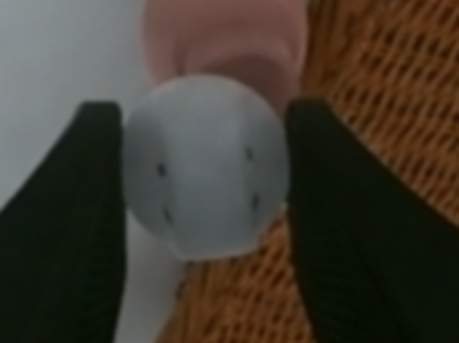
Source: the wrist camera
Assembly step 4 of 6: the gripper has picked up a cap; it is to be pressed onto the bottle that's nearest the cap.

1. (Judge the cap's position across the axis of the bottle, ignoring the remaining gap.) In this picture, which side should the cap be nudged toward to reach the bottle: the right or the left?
It should be nudged toward the right.
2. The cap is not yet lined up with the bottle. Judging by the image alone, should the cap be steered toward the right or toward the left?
Toward the right
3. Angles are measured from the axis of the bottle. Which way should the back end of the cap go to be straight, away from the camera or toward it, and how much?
Away from the camera, 24 degrees.
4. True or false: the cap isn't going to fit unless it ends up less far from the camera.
True
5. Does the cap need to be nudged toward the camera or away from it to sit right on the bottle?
Toward it
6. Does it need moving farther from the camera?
No.
